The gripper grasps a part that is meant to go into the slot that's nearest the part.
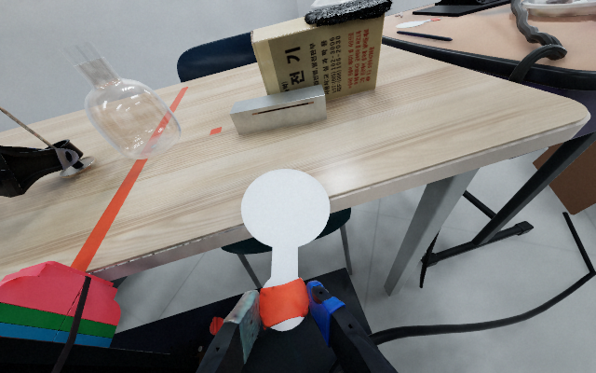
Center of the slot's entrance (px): (282,108)
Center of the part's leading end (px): (286,169)
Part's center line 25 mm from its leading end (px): (286,192)
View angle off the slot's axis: 24 deg
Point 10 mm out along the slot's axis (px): (282,111)
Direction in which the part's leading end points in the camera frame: [-0.01, -0.84, 0.54]
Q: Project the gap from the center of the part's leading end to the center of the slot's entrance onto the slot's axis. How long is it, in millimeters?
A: Hard to tell at this size: roughly 116 to 146 mm. A closer look would help.
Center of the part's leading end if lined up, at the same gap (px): (278,170)
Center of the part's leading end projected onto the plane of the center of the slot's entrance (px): (287,107)
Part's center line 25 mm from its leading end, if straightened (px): (286,188)
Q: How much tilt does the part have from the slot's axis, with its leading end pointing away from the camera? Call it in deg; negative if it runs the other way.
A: -12
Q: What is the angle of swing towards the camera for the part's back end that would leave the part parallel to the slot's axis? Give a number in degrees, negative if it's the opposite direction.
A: 12
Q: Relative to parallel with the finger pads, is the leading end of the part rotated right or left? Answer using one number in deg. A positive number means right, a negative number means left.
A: 6
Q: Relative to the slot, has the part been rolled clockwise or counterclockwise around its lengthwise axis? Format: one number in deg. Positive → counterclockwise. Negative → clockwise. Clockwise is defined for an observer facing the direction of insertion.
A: -13
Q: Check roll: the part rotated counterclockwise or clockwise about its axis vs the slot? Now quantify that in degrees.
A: 13 deg clockwise
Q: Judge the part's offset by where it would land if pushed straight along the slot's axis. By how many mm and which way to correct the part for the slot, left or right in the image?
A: 7.6 mm left
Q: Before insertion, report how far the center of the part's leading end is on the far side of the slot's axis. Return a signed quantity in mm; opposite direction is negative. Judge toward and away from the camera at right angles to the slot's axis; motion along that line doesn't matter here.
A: -2.1
